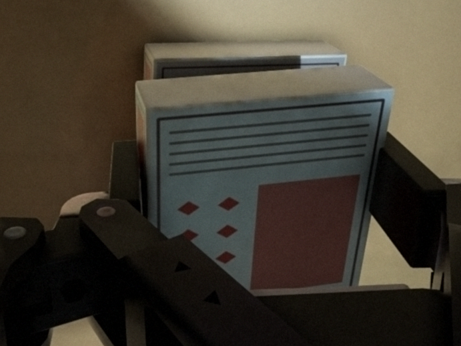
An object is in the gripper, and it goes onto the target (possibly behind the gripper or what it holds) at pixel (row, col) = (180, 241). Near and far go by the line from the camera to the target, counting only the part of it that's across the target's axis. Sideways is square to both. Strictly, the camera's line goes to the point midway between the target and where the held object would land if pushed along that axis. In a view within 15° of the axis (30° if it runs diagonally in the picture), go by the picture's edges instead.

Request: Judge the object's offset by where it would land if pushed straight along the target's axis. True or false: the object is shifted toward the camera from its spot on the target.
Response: True
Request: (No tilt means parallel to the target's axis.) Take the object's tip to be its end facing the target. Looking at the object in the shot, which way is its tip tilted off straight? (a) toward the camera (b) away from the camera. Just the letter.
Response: a
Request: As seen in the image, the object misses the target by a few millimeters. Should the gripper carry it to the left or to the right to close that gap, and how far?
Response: To the right, 4 mm
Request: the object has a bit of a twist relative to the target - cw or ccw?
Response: ccw
